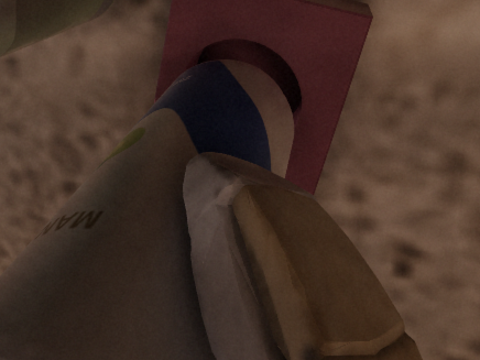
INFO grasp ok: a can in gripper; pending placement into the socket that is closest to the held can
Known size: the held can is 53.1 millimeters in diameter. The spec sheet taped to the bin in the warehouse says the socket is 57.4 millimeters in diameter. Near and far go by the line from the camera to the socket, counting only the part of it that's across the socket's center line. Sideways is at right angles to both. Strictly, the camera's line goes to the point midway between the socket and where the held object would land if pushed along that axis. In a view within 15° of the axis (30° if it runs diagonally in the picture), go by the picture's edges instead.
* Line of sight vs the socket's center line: 24°
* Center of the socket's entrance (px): (238, 98)
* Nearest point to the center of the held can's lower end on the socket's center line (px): (228, 117)
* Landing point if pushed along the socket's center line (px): (242, 93)
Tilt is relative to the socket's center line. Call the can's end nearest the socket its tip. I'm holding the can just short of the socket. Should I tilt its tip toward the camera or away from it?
Away from the camera.
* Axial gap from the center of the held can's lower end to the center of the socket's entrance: 21.3 mm
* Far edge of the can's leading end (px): (209, 152)
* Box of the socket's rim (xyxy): [179, 38, 301, 154]
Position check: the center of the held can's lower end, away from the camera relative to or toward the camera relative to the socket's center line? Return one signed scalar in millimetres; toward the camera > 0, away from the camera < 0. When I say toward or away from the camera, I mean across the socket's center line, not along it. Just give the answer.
3.1
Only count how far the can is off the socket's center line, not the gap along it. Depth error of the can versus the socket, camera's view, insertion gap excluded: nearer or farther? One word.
nearer
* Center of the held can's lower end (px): (232, 111)
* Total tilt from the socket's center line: 4°
